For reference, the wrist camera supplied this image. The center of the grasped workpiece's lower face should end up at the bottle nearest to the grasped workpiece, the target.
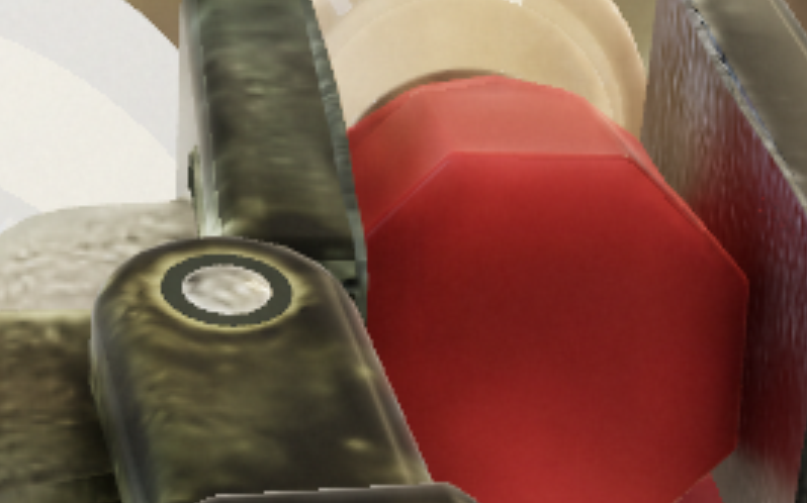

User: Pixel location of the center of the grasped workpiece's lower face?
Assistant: (483, 273)
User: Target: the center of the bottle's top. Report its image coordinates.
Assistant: (466, 203)
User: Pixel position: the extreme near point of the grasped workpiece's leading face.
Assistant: (462, 75)
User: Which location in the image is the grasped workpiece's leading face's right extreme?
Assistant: (686, 246)
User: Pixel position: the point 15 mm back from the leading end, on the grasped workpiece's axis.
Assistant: (532, 364)
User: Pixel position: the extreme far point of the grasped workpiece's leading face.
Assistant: (502, 465)
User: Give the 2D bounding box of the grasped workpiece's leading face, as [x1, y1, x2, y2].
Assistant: [279, 74, 684, 466]
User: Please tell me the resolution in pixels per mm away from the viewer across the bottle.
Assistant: 15.2
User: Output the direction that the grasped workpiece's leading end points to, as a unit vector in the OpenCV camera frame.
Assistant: [-0.04, -0.20, 0.98]
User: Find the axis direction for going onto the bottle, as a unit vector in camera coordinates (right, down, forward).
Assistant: [0.09, -0.21, 0.97]
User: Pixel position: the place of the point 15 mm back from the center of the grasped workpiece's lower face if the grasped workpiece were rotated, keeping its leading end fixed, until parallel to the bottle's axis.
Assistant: (493, 368)
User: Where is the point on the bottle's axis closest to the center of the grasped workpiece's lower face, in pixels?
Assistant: (473, 270)
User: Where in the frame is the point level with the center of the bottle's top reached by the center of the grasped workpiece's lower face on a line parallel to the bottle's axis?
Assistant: (475, 206)
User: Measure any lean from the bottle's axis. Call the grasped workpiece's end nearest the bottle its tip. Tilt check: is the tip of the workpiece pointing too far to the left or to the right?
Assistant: left
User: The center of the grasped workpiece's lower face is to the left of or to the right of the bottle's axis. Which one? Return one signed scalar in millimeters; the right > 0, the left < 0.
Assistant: +0.6
